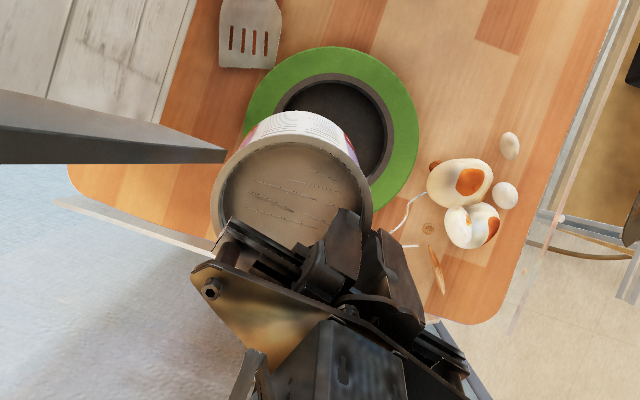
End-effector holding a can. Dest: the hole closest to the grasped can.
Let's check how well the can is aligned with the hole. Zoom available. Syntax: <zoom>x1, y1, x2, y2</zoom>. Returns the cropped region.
<zoom>190, 0, 500, 310</zoom>
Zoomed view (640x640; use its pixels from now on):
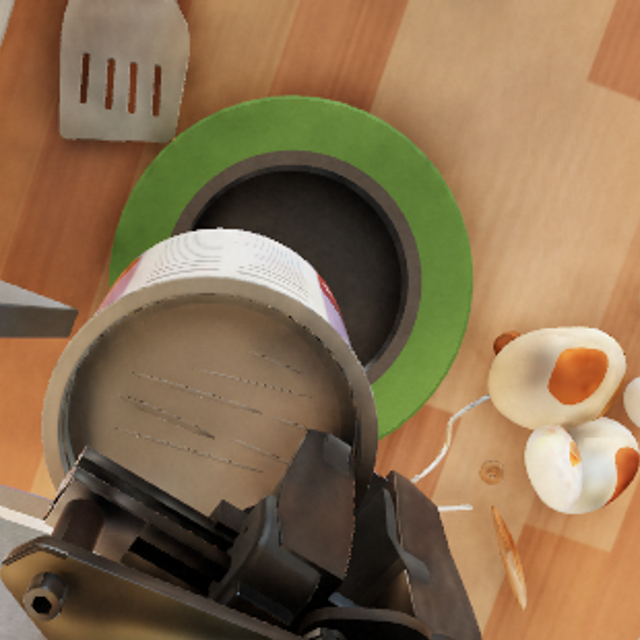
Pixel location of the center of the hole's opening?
(292, 283)
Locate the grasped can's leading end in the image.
(221, 355)
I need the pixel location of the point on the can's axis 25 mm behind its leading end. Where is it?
(217, 390)
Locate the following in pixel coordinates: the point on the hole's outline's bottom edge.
(292, 398)
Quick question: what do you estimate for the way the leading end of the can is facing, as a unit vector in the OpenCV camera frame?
[-0.01, -0.37, 0.93]
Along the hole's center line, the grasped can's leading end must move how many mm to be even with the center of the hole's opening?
Can't tell exactly when looking along the axis: roughly 28 to 55 mm. A look from the side would help.
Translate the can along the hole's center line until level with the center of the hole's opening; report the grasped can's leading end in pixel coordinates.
(223, 350)
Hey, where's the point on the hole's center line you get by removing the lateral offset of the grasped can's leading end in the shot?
(301, 277)
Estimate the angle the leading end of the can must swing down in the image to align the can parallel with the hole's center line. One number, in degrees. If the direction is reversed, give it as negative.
16
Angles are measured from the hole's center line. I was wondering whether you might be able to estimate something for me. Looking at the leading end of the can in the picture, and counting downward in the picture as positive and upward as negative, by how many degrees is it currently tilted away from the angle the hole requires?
-16°
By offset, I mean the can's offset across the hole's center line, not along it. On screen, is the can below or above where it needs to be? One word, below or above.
below
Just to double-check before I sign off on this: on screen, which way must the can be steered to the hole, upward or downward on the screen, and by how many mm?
Upward, 19.0 mm
